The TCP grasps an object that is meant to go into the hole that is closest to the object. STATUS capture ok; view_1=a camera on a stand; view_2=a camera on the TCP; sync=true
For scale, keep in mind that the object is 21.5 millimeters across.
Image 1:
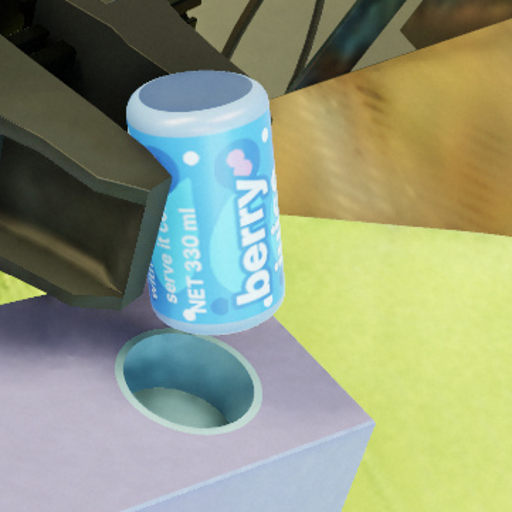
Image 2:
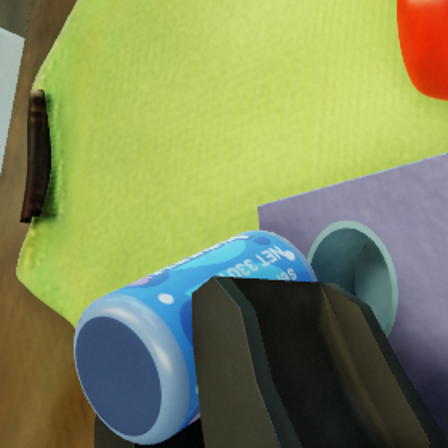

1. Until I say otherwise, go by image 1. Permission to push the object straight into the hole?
No. Tilt the object's back end 19.8 deg to the right and 5.1 deg toward the viewer, pivoting on its leading end. Move the object 1.5 mm to the left and 0.6 mm away from the viewer. Then guide it straight in.

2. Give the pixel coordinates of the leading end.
(218, 308)

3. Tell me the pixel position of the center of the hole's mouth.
(188, 378)

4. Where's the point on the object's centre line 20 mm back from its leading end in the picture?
(206, 194)

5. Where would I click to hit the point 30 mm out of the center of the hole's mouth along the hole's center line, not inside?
(230, 232)

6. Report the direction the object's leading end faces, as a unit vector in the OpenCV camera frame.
[0.11, 0.93, 0.34]

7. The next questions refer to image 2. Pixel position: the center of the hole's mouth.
(347, 289)

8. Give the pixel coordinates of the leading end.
(277, 285)

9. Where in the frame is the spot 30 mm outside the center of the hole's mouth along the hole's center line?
(212, 300)

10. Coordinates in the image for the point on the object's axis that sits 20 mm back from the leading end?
(200, 330)

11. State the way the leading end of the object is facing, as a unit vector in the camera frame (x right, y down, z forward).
[0.59, -0.18, 0.79]

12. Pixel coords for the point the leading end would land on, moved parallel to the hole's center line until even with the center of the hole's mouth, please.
(344, 281)

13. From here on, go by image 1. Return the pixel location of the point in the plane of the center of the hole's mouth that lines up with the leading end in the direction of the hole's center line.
(196, 383)

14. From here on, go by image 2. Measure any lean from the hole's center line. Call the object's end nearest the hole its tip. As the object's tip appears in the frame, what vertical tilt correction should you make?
Tip tilted down

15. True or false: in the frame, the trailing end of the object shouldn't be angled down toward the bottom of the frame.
True
